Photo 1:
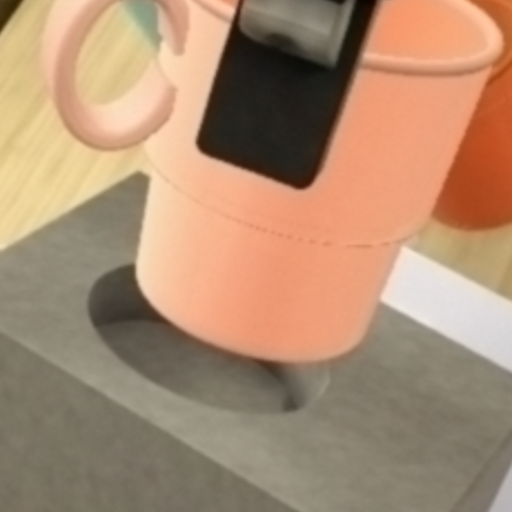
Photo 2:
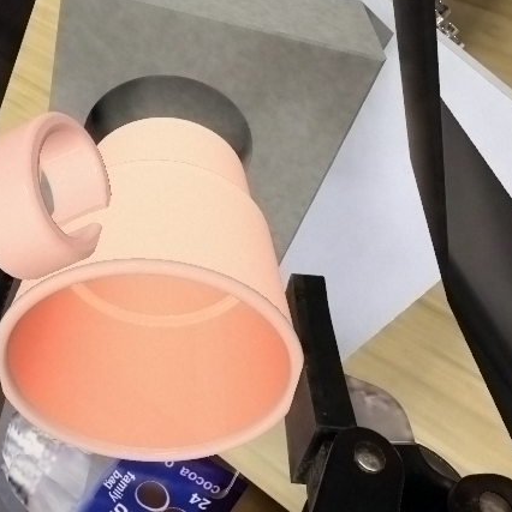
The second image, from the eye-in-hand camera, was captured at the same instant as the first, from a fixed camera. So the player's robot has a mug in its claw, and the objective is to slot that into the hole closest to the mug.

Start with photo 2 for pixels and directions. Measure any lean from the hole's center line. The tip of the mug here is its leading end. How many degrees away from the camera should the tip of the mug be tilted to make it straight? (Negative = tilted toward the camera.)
-5°

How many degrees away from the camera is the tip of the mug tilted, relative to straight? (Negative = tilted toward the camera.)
5°

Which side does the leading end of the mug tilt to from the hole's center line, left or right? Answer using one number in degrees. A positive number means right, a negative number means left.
-1

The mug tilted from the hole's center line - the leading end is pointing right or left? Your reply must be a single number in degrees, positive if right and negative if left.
-1

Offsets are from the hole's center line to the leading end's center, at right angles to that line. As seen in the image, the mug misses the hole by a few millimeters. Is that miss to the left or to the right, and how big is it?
To the right, 1 mm

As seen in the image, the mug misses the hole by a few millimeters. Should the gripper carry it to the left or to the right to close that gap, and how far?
To the left, 1 mm

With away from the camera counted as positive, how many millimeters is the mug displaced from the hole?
5 mm

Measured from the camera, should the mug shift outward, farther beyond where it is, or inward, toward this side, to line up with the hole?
Inward
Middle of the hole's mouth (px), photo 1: (208, 334)
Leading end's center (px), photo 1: (248, 301)
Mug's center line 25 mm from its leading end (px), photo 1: (280, 191)
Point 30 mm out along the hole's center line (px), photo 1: (256, 209)
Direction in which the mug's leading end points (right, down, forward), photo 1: [-0.20, 0.89, 0.40]
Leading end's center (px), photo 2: (165, 184)
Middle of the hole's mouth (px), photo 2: (167, 149)
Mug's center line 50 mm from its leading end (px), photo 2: (153, 316)
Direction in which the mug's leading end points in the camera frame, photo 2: [0.03, -0.57, 0.82]
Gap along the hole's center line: 10 mm
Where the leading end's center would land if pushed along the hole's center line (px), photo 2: (167, 162)
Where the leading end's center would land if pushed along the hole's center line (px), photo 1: (232, 343)
